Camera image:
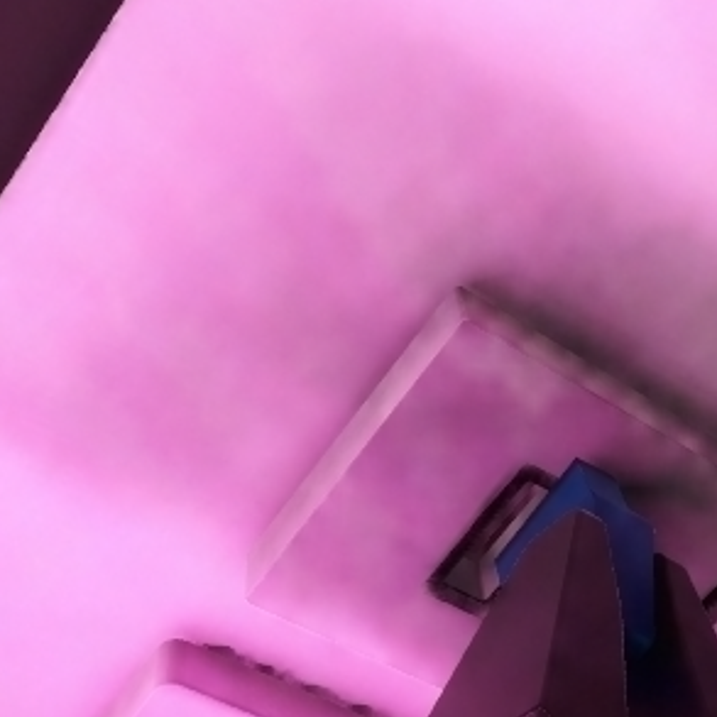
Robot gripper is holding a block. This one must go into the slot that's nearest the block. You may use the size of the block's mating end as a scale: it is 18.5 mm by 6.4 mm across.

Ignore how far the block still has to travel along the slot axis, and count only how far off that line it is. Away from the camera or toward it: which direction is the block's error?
Toward the camera.

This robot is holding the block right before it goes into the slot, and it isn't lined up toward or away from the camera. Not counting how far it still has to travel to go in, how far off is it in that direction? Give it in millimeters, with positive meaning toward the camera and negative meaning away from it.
+2.8 mm

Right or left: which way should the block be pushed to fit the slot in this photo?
It should be pushed to the left.
